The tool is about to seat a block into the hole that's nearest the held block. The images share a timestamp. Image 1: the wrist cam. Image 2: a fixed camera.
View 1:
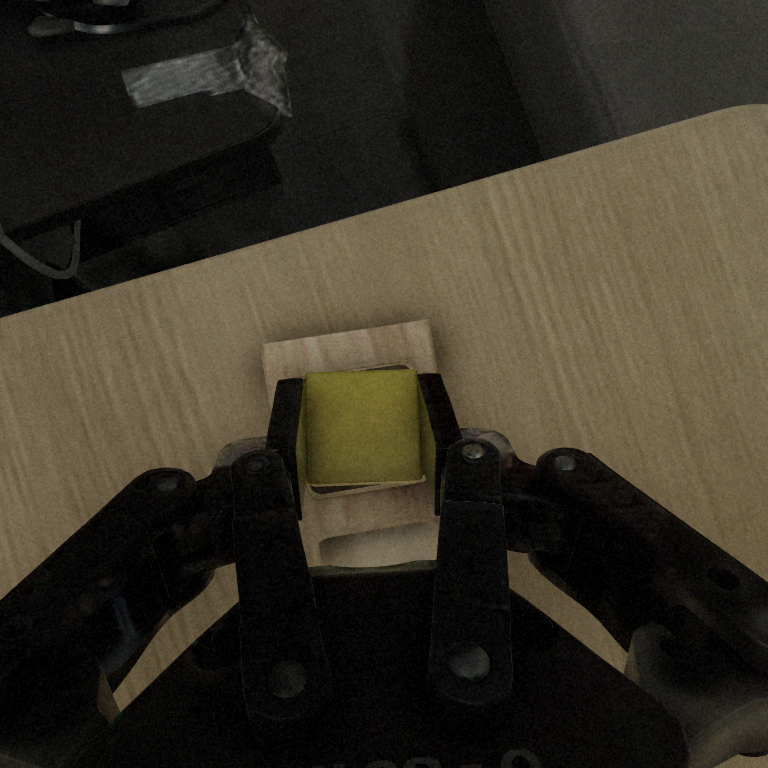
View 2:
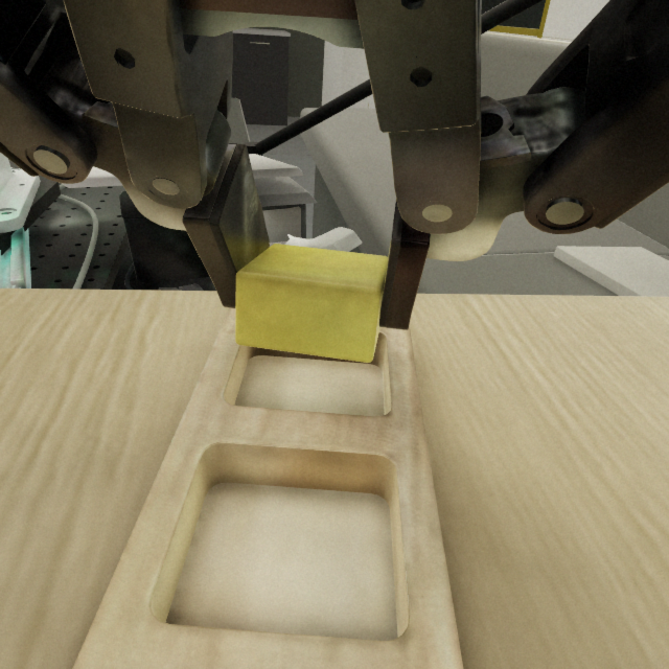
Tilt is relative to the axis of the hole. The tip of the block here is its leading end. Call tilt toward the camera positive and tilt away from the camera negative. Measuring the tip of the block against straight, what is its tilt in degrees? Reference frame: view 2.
+9.0°
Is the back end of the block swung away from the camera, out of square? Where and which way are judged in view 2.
Yes
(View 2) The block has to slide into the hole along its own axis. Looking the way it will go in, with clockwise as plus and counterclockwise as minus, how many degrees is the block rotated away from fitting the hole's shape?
+6.9°
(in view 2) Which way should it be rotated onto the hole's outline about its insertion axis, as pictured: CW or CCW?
CCW
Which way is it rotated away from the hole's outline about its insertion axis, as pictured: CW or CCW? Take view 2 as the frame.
CW
